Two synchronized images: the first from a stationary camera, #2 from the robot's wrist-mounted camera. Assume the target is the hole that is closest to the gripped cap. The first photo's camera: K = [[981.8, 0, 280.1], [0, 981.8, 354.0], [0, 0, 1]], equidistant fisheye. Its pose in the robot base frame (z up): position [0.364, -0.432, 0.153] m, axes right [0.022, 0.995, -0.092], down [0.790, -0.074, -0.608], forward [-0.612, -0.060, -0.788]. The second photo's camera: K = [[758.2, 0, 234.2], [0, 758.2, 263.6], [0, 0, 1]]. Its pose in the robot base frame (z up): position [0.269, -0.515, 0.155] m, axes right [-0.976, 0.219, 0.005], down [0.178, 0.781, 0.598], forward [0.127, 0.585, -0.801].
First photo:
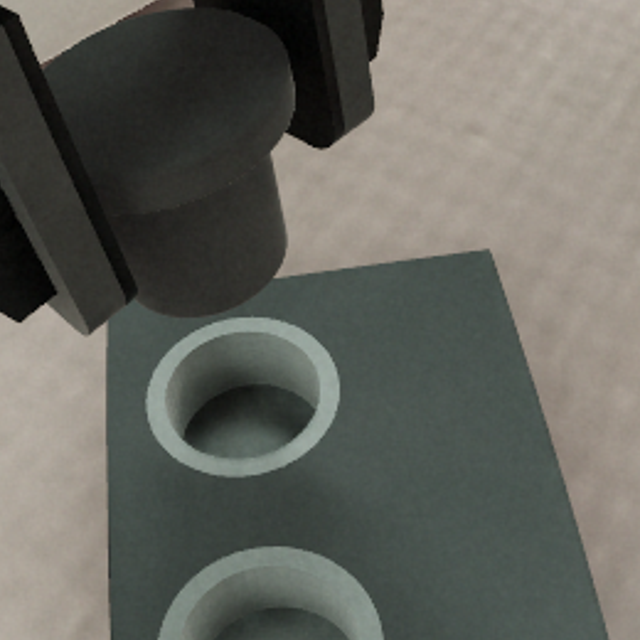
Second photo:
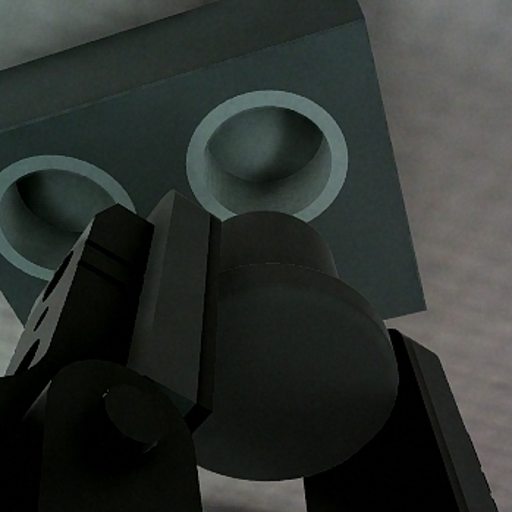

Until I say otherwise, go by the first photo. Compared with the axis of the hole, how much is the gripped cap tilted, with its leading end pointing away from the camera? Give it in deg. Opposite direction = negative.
-2
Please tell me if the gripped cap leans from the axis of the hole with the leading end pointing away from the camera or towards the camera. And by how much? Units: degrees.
Towards, 2 degrees
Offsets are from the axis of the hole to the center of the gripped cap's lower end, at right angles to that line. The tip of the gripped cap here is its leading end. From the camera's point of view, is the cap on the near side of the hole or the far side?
The near side.
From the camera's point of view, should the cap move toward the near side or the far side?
Toward the far side.
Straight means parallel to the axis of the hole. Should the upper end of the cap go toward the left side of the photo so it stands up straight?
No
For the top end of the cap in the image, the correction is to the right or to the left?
right
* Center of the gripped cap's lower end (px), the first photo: (205, 258)
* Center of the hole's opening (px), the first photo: (242, 392)
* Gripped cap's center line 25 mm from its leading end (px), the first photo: (152, 100)
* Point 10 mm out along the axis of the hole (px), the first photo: (233, 351)
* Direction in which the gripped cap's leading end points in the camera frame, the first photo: [0.18, 0.61, 0.77]
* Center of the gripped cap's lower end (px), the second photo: (262, 270)
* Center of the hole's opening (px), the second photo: (266, 166)
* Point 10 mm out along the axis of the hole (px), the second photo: (269, 194)
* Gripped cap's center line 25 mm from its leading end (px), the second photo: (269, 381)
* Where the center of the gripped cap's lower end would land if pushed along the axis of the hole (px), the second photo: (256, 164)
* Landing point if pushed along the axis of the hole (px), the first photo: (237, 402)
